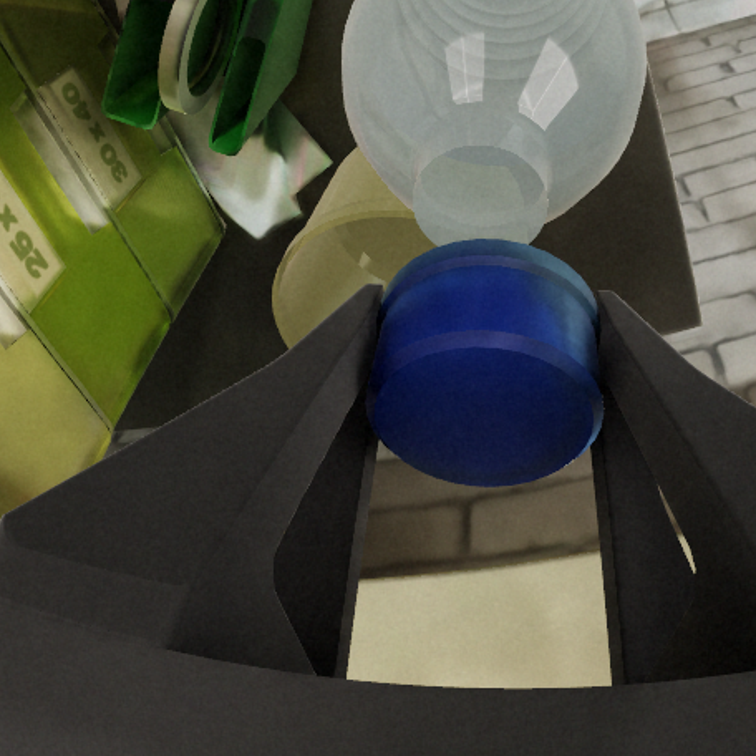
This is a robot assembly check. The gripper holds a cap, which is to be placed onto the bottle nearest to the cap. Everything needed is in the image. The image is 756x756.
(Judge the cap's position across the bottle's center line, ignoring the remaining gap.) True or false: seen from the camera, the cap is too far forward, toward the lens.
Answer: False
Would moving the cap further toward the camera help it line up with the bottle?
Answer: Yes
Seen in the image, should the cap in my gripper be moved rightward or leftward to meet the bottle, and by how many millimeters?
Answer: Leftward, 3.2 mm
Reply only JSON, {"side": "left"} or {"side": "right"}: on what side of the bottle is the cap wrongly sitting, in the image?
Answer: {"side": "right"}
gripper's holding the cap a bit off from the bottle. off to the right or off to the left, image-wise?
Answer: to the right
